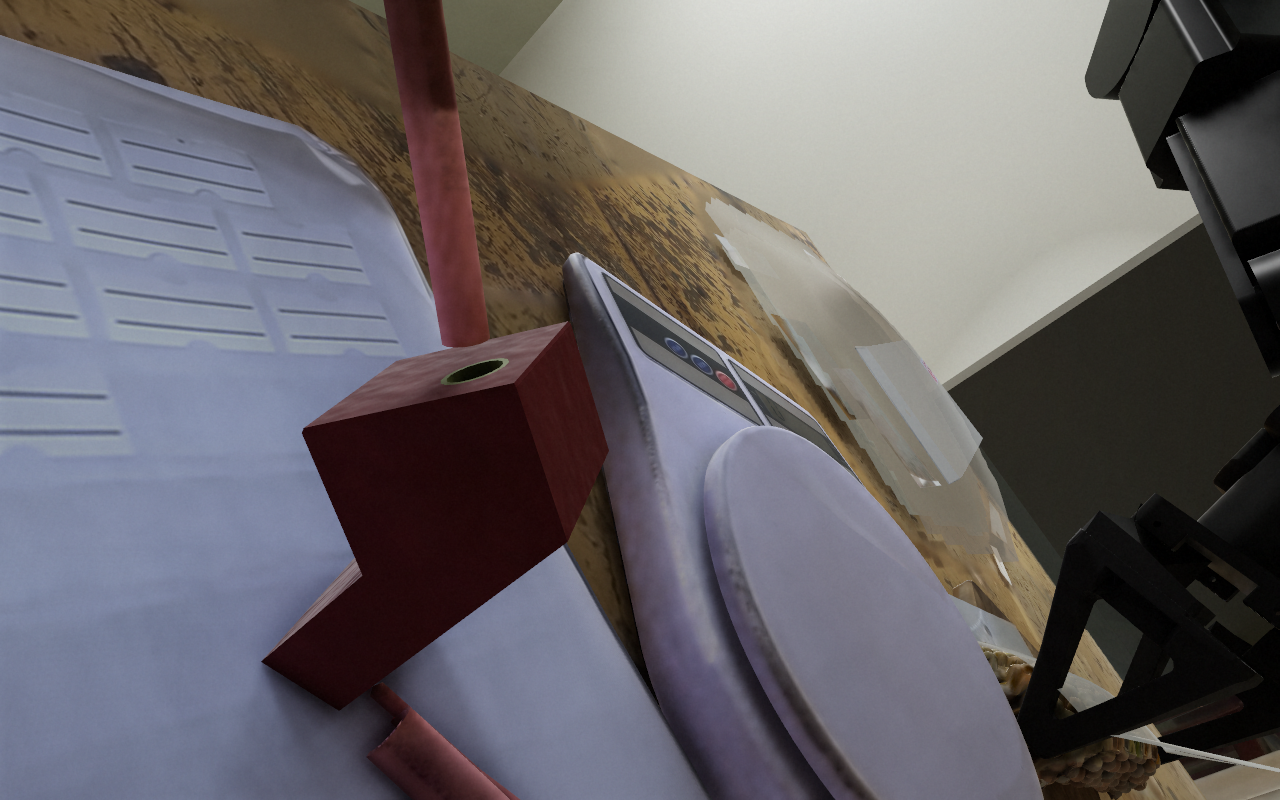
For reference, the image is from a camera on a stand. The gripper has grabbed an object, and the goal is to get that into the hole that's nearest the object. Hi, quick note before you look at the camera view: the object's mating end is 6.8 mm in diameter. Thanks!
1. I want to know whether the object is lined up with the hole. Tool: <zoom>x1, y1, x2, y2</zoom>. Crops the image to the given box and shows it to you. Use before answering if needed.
<zoom>390, 140, 690, 440</zoom>
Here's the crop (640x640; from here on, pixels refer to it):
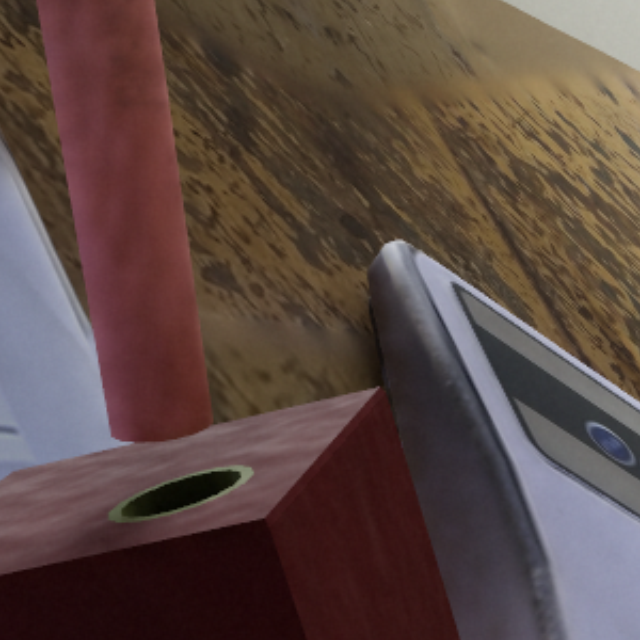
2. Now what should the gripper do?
Swing the object's rear end 10° to the left and 6° away from the viewer, pivoting on its leading end. Shift the object 3.2 mm toward the viewer. Then guide it straight in.
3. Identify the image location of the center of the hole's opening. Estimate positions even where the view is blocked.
(181, 493)
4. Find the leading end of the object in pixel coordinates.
(164, 441)
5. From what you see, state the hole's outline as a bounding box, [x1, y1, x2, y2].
[120, 470, 240, 517]
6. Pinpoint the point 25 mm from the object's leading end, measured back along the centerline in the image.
(103, 51)
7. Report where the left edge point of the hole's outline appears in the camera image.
(119, 513)
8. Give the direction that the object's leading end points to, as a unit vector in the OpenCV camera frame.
[0.07, 0.93, 0.36]
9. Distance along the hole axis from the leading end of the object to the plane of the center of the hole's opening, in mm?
3.0 mm
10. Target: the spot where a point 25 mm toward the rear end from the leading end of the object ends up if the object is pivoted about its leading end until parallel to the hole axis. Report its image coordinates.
(33, 63)
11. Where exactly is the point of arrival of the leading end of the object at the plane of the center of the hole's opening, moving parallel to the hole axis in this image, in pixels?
(178, 482)
